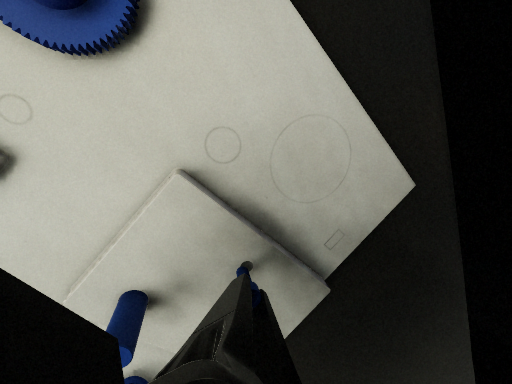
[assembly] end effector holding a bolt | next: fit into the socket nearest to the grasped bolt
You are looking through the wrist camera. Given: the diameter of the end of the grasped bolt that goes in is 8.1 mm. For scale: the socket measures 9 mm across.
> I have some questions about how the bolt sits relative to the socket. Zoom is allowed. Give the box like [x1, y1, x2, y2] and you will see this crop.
[180, 220, 280, 320]
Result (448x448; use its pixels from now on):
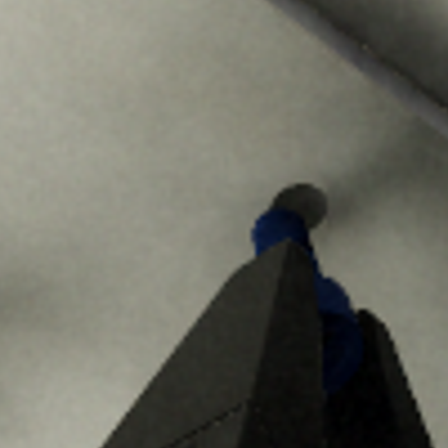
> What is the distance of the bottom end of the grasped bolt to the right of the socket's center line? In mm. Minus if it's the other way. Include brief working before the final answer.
Leading end at (277, 229), socket at (298, 210)
Gap along the axis ≈ 2.1 mm
Pushed straight in, it lands at (275, 221)
Its miss has a component of 25.9 px left
Scale that way ≈ 6.66 px/mm
Offset = 25.9 / 6.66 = 3.9 mm
Answer: -3.9
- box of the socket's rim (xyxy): [269, 184, 327, 235]
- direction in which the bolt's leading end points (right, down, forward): [-0.22, -0.20, 0.95]
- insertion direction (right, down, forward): [-0.25, -0.30, 0.92]
